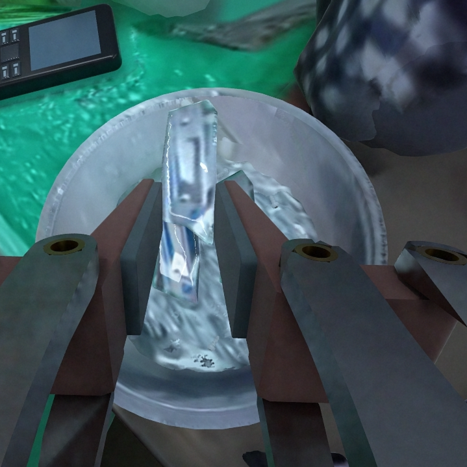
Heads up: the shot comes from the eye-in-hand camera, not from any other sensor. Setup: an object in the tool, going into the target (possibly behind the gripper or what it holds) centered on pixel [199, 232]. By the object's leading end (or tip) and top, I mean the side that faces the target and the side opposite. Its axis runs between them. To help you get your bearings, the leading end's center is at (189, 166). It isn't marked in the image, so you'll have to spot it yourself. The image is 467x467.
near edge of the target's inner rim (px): (227, 414)
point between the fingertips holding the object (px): (188, 209)
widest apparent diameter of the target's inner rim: 330 px
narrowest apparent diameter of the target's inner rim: 316 px
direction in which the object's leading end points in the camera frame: [-0.01, 0.22, 0.98]
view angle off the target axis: 19°
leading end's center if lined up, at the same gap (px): (198, 223)
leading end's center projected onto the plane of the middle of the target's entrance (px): (191, 179)

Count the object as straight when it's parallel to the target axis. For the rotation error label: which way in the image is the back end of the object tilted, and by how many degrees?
Right, 6°

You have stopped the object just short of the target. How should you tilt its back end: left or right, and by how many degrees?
Left, 6°

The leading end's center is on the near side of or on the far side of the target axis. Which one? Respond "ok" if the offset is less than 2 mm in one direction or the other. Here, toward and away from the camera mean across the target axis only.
far side

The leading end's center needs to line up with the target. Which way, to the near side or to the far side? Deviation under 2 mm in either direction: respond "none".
near side

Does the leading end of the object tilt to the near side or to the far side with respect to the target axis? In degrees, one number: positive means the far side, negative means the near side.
+3
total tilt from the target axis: 7°
